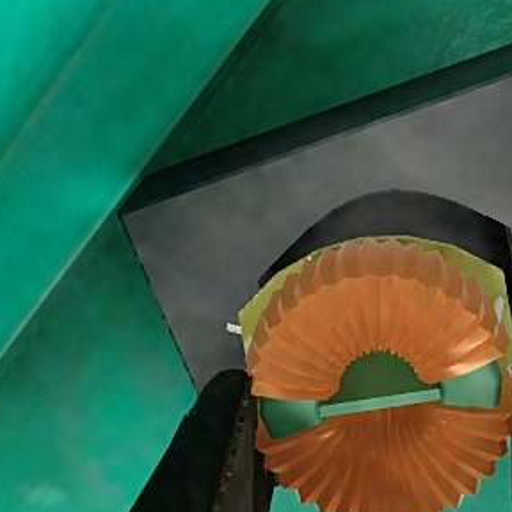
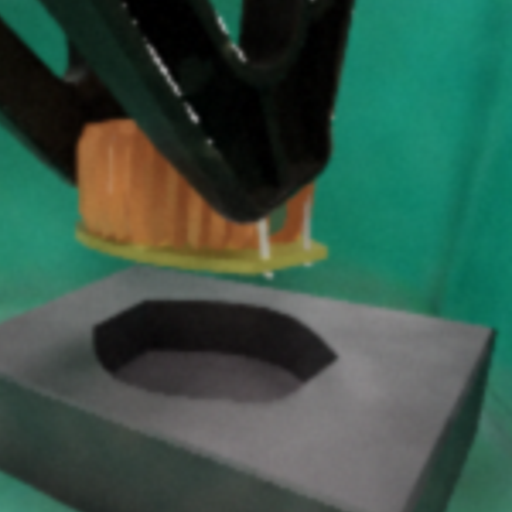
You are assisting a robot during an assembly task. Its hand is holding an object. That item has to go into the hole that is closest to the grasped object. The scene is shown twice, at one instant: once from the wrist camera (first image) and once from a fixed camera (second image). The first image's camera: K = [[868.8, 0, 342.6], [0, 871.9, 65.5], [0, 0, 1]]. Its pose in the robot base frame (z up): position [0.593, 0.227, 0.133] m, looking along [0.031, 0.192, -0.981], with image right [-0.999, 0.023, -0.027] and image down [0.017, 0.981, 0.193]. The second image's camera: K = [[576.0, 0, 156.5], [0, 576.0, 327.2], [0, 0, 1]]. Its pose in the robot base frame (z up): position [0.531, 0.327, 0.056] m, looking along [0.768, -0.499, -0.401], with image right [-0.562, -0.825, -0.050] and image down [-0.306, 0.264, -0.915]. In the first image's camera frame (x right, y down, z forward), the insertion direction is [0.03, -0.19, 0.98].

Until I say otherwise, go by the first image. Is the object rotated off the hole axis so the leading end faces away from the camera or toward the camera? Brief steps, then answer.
Leading end at [377, 347]
10 mm back along its center line: [376, 382]
If it were straight, that would be at [378, 392]
The difference has a component of 9.6 px toward the camera
At about 8.12 px/mm, that's 9.6 / 8.12 = 1.2 mm
Its rear end leans asin(1.2 / 10) = 7° that way, so its leading end points away from the camera
=> Away
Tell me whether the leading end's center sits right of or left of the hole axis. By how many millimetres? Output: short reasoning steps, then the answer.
Leading end at [377, 347], hole at [398, 297]
Gap along the axis ≈ 13.2 mm
Pushed straight in, it lands at [376, 299]
Its miss has a component of 22.7 px left
Scale that way ≈ 7.22 px/mm
Offset = 22.7 / 7.22 = 3.1 mm
=> Left, 3.1 mm
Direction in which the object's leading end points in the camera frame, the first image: [0.05, -0.08, 1.00]
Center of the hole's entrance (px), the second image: [205, 341]
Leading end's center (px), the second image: [188, 247]
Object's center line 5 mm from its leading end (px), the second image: [190, 210]
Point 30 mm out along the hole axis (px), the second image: [202, 116]
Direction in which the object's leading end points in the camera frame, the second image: [-0.04, 0.94, 0.33]
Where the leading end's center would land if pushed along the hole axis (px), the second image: [191, 334]
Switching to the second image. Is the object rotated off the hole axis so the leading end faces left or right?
Left
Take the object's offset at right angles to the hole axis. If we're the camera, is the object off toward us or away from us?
away from us
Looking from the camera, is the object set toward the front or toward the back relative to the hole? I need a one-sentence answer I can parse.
It is set toward the back.
